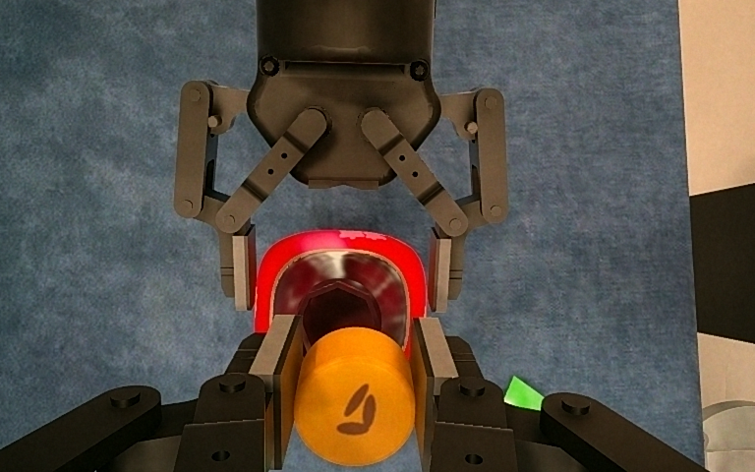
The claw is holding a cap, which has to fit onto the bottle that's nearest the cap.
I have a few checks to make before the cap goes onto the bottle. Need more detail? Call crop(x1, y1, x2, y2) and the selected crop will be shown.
crop(210, 192, 490, 472)
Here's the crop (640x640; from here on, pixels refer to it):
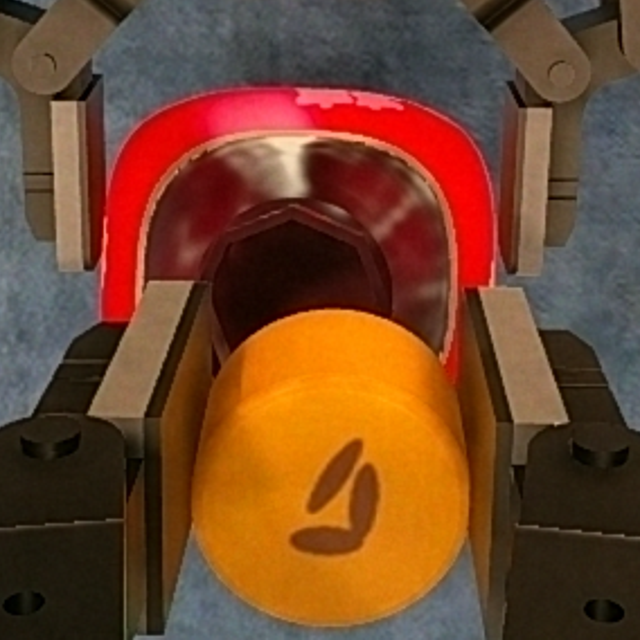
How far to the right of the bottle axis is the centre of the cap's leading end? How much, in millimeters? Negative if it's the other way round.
5.2
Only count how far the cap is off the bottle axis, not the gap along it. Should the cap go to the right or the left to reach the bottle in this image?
The left
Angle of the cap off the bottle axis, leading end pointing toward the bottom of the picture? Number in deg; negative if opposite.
-17
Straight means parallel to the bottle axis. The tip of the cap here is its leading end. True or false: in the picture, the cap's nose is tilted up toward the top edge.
True
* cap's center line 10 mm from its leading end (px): [332, 470]
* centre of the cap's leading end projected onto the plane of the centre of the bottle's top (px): [333, 418]
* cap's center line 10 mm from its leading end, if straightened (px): [333, 445]
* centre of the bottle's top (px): [290, 309]
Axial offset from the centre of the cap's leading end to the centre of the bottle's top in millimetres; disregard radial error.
Hard to tell when looking along the axis: roughly 0 to 15 mm. A look from the side would help.
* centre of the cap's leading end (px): [333, 427]
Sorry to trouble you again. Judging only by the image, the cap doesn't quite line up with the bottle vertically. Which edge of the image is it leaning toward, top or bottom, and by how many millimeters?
Bottom, 13.3 mm
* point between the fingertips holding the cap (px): [333, 385]
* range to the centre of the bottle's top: 16.8 cm
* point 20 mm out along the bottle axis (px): [285, 329]
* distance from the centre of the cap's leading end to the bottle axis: 14.2 mm
